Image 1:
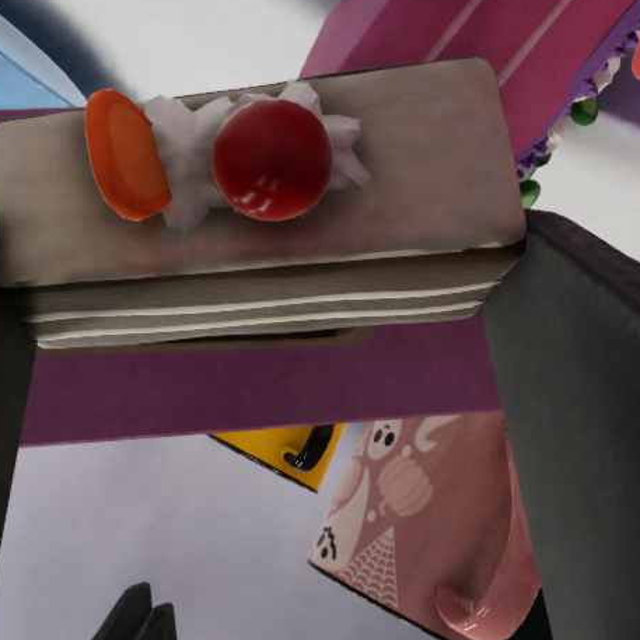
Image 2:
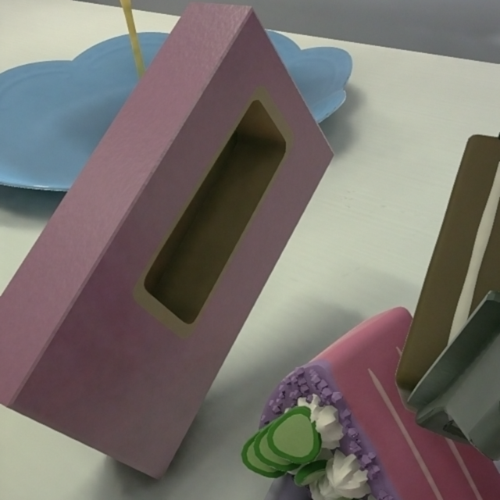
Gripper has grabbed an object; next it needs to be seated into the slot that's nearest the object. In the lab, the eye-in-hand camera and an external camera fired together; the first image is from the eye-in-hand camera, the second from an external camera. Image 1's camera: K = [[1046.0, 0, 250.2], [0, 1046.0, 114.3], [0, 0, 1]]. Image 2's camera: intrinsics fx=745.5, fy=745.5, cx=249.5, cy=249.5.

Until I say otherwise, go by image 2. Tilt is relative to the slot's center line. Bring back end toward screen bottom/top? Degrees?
Toward screen bottom, 3°
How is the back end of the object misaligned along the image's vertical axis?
Tilted up
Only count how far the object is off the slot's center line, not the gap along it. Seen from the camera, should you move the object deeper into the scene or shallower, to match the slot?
Deeper
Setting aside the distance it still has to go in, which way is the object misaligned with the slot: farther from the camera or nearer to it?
Nearer
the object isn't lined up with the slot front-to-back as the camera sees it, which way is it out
forward, toward the camera
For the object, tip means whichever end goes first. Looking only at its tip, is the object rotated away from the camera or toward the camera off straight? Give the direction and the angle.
Toward the camera, 10°
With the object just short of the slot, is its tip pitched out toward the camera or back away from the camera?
Out toward the camera
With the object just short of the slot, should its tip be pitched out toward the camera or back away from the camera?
Back away from the camera
